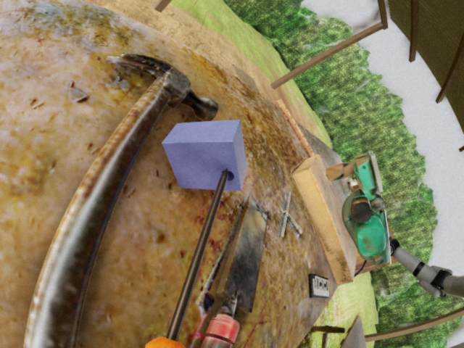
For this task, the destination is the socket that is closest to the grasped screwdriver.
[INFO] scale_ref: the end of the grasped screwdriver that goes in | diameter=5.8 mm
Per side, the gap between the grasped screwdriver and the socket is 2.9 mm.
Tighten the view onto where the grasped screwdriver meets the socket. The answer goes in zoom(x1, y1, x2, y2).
zoom(170, 130, 270, 230)
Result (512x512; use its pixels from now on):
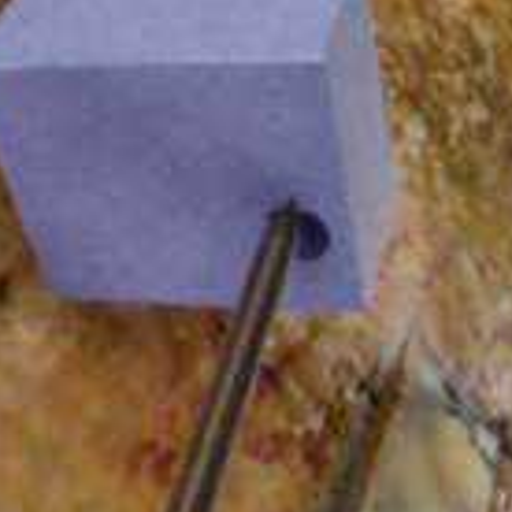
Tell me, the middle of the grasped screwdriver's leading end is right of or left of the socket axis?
left
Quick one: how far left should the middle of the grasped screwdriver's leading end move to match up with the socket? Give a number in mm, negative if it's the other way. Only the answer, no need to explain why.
-2.1
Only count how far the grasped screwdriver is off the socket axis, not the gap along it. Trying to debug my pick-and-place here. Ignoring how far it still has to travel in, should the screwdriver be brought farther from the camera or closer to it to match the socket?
Farther
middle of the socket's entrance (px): [295, 234]
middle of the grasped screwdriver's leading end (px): [293, 200]
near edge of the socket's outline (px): [303, 209]
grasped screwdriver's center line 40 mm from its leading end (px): [226, 402]
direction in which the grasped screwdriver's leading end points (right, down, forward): [0.20, -0.67, 0.72]
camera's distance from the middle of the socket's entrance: 17.6 cm
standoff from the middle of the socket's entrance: 0.7 mm
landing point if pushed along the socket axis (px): [294, 197]
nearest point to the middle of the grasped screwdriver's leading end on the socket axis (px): [294, 238]
